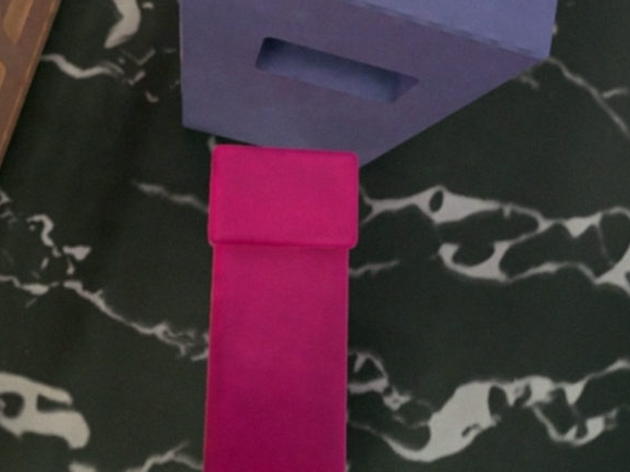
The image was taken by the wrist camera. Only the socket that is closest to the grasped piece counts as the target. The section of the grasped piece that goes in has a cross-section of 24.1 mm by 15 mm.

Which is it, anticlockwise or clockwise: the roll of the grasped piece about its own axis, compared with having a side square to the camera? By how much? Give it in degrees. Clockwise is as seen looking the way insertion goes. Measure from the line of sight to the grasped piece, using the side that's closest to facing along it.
5 degrees clockwise
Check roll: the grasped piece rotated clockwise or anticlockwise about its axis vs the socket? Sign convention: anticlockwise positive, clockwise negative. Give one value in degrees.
+2
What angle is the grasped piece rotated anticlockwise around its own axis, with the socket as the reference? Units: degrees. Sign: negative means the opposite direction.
+2
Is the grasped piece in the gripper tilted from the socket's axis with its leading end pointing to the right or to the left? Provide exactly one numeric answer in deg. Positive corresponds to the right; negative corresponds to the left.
-11
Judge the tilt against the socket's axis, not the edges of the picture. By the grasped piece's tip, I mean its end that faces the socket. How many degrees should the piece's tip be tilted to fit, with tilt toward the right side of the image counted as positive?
11°
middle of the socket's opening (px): (333, 73)
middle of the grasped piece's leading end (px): (283, 154)
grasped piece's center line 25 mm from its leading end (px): (277, 302)
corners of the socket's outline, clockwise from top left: (264, 35), (422, 79), (390, 104), (253, 67)
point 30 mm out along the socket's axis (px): (296, 238)
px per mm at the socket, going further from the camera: 1.8
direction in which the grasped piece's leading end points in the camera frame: [0.02, -0.98, 0.18]
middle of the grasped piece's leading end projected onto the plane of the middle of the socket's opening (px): (303, 66)
